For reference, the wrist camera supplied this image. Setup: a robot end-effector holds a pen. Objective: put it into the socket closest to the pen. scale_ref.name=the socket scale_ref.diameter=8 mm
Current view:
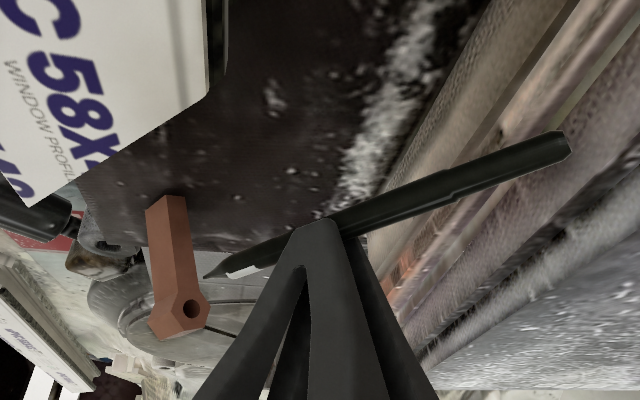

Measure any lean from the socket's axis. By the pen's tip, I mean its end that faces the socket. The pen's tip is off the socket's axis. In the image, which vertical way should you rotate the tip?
Down

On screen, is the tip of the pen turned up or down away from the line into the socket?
up

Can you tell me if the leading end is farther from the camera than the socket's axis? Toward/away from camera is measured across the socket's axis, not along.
No

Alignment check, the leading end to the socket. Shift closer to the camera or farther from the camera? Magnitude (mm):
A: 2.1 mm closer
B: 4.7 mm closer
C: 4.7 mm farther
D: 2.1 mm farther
D

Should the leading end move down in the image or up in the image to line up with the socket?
Down
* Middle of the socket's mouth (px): [191, 308]
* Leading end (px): [204, 277]
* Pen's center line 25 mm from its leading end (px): [245, 262]
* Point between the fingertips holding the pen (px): [325, 229]
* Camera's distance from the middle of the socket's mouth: 18.4 cm
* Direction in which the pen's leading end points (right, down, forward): [-0.75, 0.33, 0.57]
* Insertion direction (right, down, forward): [-0.72, 0.39, 0.57]
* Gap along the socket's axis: 19.5 mm
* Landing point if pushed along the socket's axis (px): [178, 290]
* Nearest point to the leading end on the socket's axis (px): [218, 297]
